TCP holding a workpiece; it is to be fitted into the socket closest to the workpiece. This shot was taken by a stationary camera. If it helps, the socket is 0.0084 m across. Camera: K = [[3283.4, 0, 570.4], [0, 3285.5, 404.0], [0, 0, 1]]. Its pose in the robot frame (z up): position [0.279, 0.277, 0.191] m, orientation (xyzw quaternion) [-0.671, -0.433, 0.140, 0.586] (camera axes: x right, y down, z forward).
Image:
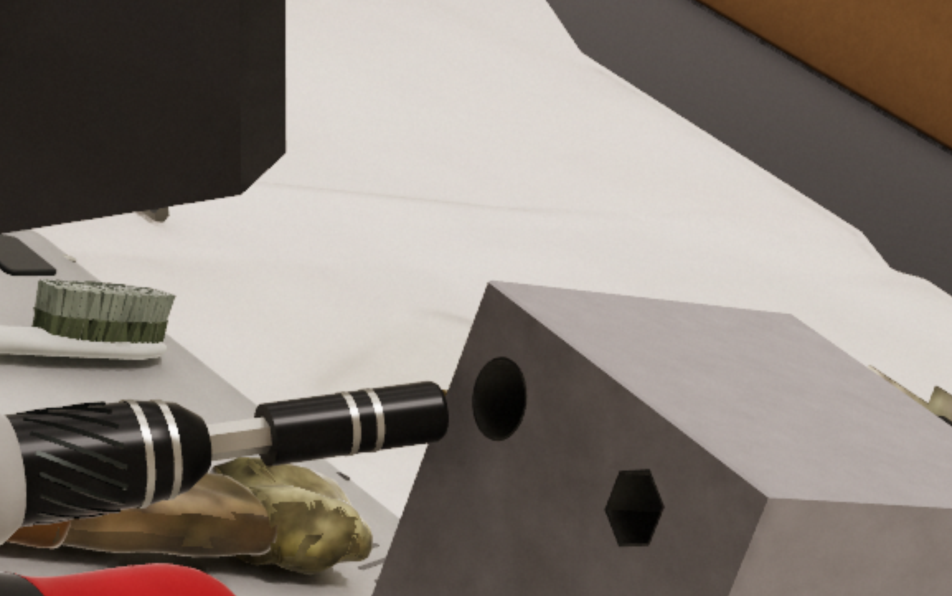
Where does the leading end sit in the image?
(436, 410)

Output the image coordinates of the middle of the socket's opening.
(499, 399)

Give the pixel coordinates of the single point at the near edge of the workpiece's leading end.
(449, 413)

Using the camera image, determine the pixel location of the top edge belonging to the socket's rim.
(502, 360)

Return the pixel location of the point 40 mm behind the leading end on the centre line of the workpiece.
(75, 462)

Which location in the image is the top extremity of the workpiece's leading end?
(433, 379)

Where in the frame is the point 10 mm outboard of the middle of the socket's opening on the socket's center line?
(427, 393)

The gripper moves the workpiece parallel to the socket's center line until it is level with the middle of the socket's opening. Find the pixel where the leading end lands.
(492, 415)

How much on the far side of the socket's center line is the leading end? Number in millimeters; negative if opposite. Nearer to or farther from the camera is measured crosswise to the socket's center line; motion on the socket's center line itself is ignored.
1

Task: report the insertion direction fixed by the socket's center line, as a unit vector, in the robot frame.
[0.00, 1.00, 0.00]

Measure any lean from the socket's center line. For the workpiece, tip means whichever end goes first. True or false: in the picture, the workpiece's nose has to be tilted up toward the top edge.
False

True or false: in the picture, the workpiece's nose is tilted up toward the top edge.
True

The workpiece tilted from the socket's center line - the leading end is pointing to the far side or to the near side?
Near side

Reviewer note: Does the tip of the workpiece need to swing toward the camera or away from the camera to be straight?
The tip needs to swing 16° away from the camera.
